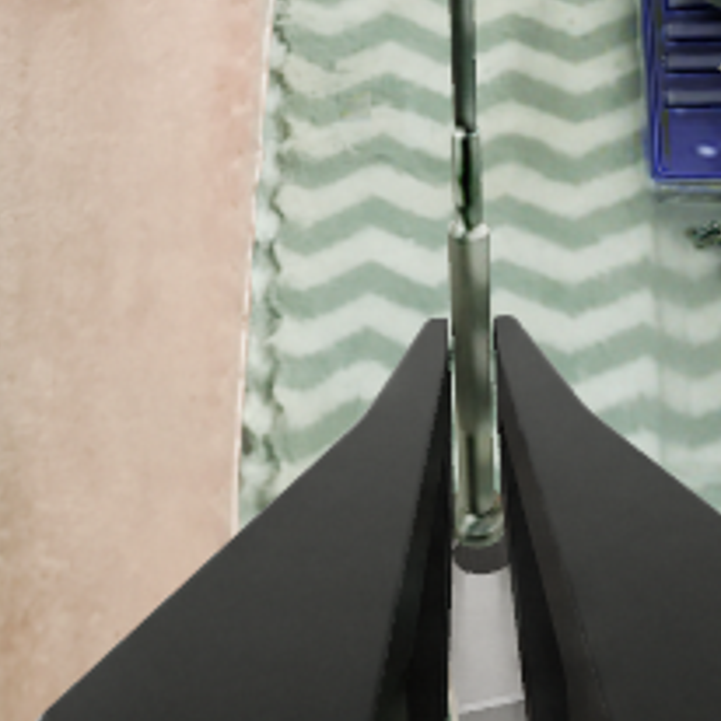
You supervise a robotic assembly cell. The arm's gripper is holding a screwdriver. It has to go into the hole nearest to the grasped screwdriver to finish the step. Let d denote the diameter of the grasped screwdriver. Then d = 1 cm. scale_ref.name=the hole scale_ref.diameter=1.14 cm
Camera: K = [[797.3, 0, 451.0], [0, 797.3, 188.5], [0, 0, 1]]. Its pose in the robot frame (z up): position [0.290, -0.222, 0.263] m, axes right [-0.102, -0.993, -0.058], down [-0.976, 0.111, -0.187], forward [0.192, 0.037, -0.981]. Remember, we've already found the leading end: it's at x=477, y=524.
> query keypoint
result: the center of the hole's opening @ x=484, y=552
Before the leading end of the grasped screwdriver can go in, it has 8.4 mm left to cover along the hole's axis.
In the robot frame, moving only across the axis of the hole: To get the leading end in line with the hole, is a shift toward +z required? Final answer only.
No

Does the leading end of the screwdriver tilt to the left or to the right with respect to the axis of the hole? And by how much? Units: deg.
Left, 4 deg

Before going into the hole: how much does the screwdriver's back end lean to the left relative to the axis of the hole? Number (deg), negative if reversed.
-4

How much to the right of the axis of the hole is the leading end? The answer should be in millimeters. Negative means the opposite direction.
-0.6

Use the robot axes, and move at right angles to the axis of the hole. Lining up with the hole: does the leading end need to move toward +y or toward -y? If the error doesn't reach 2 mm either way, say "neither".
neither

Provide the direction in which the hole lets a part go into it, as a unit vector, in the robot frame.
[-0.93, 0.00, -0.38]

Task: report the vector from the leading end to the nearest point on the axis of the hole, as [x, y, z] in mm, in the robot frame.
[1.6, -0.4, -3.9]

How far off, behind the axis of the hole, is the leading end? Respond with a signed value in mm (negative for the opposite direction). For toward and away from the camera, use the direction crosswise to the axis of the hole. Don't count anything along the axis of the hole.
-4.1

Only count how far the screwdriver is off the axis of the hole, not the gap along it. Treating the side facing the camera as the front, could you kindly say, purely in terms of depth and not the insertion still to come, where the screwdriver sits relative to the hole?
In front of it

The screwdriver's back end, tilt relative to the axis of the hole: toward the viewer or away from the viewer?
Toward

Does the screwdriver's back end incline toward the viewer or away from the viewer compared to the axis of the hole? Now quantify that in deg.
Toward, 18 deg

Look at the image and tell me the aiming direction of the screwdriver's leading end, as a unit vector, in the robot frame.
[-0.76, 0.08, -0.65]

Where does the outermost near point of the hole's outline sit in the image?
x=487, y=574

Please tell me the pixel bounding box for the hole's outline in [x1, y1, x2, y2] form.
[452, 532, 516, 574]

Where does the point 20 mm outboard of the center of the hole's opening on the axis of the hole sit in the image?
x=471, y=449

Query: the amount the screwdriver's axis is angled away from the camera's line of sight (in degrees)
38 deg

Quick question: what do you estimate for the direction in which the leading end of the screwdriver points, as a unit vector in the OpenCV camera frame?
[0.04, 0.87, 0.49]

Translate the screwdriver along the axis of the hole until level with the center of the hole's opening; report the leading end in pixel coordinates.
x=482, y=568

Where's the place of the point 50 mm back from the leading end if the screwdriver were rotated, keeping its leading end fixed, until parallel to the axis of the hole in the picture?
x=442, y=240

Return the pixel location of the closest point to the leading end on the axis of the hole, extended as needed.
x=479, y=509

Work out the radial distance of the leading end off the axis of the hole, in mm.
4.2 mm
